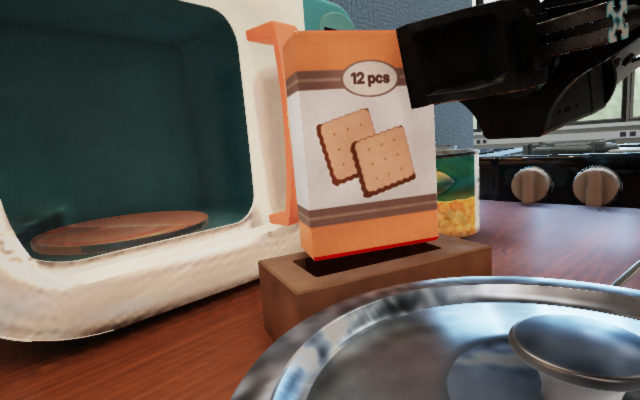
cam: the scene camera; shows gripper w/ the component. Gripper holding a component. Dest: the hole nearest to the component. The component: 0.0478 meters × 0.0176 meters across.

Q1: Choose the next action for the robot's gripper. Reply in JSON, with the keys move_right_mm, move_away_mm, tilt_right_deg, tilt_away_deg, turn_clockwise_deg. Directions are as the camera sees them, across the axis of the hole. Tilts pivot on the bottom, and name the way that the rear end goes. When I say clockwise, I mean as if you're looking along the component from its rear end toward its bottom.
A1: {"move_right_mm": -0.8, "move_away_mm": -2.0, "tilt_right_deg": 1, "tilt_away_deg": 1, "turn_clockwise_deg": -9}

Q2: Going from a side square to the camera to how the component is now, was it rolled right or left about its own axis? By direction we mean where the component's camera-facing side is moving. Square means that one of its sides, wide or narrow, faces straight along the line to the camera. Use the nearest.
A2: Right
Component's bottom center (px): (369, 245)
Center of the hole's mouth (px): (368, 254)
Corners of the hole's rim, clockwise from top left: (291, 260), (406, 237), (443, 248), (316, 277)
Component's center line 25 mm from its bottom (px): (365, 177)
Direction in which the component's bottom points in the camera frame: [0.08, 0.98, 0.16]
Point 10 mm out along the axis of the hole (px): (366, 227)
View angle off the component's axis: 74 deg
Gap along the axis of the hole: 2.8 mm
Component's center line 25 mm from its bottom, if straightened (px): (366, 177)
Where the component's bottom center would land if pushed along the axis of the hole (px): (370, 252)
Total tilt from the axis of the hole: 1 deg
